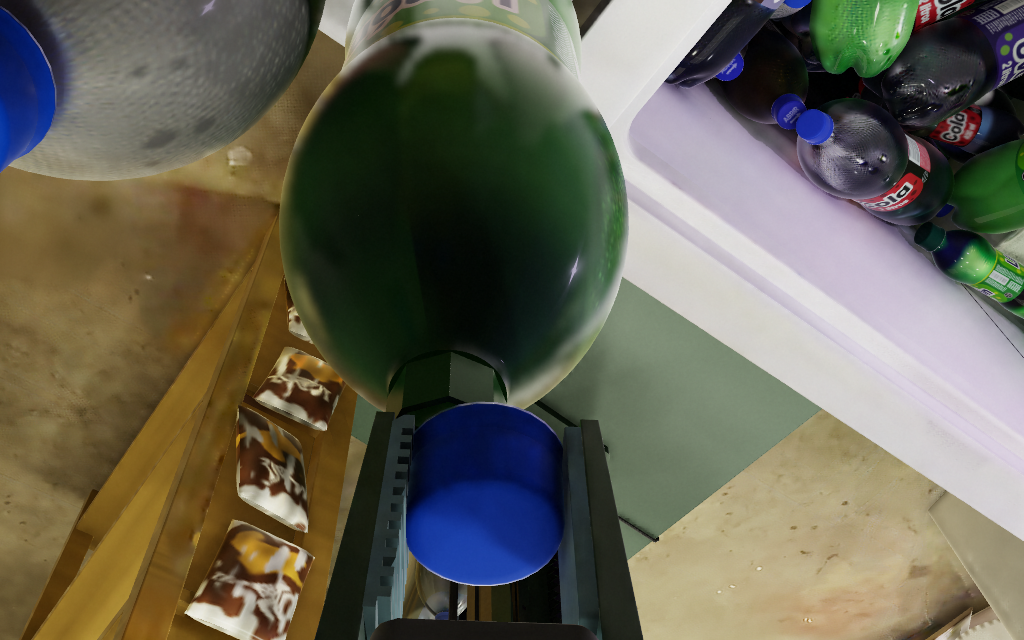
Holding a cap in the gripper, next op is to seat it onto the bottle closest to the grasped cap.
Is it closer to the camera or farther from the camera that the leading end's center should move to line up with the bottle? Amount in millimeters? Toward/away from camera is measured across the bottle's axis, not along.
Farther, 0.6 mm
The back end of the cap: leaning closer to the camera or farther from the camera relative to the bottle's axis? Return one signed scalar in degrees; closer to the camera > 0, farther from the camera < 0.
-1
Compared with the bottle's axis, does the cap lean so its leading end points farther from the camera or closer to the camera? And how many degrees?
Closer, 1°
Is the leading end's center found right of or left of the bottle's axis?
Right
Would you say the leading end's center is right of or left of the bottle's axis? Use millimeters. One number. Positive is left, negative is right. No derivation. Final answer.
-7.9
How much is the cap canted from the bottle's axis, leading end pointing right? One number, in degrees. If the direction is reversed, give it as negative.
+1
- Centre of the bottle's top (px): (445,446)
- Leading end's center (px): (485,464)
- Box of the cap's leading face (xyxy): [404, 401, 565, 522]
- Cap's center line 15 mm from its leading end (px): (483,521)
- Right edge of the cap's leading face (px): (565,467)
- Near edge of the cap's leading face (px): (487,401)
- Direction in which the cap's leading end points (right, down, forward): [-0.01, -0.56, 0.83]
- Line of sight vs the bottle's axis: 40°
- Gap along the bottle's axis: 5.9 mm
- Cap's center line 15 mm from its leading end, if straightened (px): (485,520)
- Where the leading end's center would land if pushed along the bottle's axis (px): (485,445)
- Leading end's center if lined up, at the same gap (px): (444,466)
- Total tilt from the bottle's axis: 2°
